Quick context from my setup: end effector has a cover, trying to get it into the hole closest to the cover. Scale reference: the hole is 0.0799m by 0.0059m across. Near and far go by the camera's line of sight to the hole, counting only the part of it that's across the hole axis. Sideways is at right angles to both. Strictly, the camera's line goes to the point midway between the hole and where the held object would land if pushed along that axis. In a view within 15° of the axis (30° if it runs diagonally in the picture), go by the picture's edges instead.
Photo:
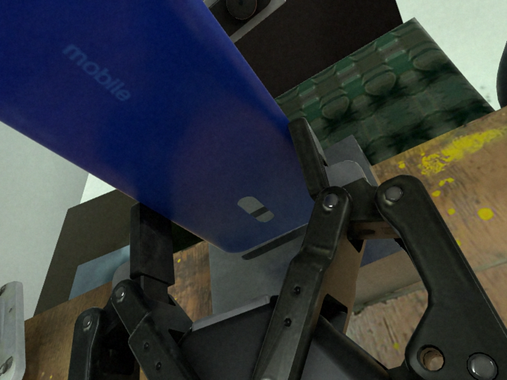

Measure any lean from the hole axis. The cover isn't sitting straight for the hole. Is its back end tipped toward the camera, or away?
Toward
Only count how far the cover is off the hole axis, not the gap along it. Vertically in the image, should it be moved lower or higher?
Higher
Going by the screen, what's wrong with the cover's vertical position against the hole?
It's low
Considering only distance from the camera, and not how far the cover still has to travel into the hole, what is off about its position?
It is too close to the camera
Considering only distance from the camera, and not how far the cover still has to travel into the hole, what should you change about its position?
Move it farther from the camera
